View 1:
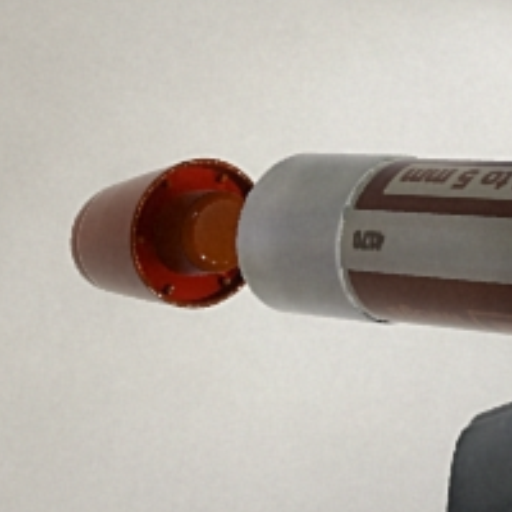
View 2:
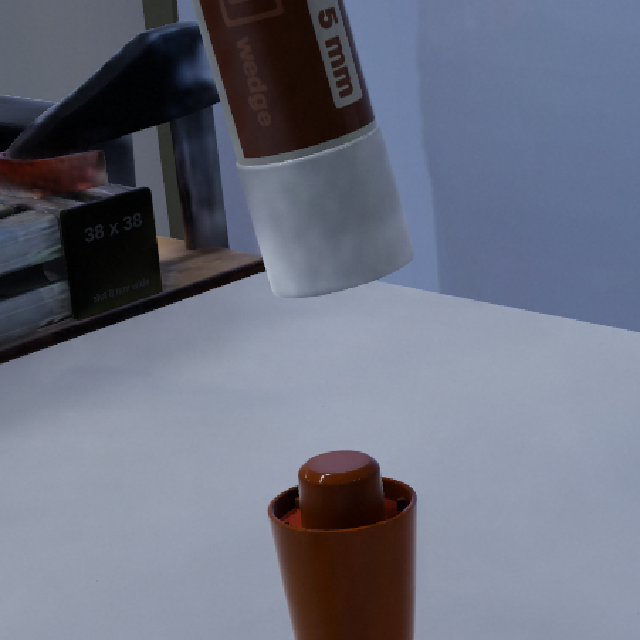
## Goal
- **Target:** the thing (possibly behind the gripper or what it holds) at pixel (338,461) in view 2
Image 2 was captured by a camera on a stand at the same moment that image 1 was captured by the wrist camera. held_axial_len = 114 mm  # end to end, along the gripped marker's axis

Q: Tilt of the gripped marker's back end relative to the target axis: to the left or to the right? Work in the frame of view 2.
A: left
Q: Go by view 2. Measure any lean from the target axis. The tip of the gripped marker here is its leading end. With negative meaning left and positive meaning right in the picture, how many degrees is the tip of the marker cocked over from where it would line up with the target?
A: 10.0°
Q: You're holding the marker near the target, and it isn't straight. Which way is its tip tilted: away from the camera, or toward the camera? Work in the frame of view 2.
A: toward
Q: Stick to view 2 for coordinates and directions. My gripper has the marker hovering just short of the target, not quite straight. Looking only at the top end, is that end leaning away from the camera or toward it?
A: Away from the camera.
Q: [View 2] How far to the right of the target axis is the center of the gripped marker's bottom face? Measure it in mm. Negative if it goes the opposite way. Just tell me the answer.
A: 2.9
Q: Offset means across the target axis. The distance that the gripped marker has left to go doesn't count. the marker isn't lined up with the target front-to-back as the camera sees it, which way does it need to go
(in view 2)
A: forward, toward the camera
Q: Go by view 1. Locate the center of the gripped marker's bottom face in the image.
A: (300, 231)
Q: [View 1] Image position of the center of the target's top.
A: (223, 231)
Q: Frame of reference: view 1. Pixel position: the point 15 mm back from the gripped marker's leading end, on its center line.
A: (391, 238)
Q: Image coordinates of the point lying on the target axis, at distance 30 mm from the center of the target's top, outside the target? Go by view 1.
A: (354, 223)
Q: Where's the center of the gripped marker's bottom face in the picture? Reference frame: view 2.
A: (344, 273)
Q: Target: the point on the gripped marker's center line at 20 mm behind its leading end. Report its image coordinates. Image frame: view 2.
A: (300, 115)
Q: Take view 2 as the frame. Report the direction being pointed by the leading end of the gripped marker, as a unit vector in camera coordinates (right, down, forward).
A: [0.26, 0.92, 0.31]
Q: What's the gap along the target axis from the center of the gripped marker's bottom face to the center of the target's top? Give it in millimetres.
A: 23.7 mm
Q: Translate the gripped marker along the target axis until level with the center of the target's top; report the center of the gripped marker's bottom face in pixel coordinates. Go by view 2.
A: (361, 455)
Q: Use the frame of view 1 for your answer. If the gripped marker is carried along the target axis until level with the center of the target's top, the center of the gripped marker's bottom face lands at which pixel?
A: (199, 237)
